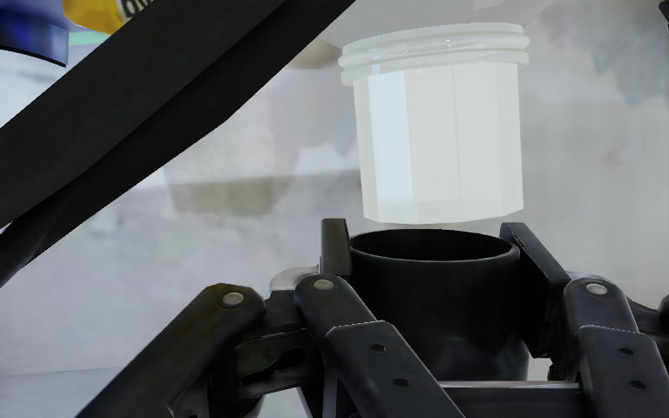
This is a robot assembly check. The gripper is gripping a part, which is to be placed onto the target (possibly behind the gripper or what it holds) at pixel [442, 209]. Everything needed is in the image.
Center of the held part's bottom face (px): (428, 242)
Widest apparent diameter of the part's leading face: 179 px
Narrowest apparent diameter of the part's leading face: 36 px
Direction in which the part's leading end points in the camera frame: [-0.01, -0.99, -0.14]
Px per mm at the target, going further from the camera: 0.6
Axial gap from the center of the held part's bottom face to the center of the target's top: 8 mm
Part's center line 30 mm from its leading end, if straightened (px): (435, 349)
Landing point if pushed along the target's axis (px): (426, 211)
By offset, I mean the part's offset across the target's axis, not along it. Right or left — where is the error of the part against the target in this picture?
Left
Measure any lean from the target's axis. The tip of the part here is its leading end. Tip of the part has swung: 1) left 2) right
2
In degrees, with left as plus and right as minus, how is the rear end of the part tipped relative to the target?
+5°
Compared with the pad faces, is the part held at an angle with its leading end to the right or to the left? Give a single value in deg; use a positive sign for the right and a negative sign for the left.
-1
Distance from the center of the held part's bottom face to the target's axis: 4 mm
